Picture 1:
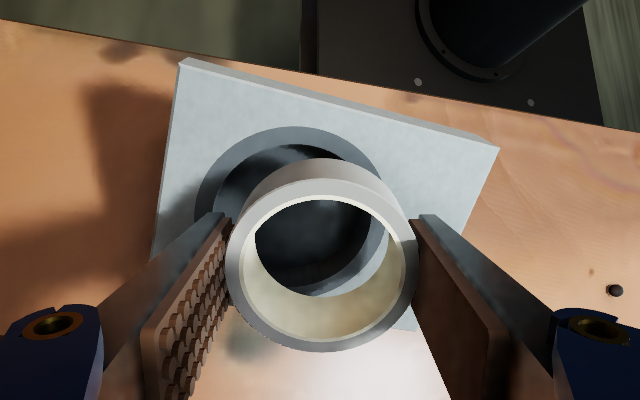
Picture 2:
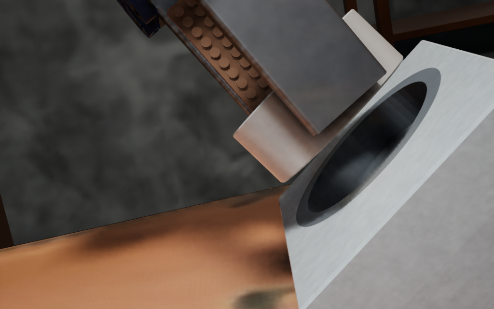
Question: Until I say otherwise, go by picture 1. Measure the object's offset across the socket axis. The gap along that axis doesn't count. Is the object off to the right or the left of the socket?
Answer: It's off to the right.
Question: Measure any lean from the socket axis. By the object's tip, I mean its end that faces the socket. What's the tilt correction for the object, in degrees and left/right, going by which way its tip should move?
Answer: 6° left
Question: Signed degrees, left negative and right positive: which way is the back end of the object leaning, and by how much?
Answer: -6°
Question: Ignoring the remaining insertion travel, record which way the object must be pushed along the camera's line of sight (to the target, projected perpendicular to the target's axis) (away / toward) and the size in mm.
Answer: Toward, 2 mm
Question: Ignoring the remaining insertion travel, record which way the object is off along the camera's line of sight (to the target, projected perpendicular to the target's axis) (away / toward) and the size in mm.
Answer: Away, 2 mm
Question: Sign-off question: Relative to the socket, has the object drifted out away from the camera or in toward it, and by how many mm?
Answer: Out away from the camera, 2 mm
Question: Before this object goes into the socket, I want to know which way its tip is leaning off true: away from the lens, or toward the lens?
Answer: Away from the lens
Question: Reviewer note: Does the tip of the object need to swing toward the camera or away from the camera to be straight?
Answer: The tip needs to swing 5° toward the camera.
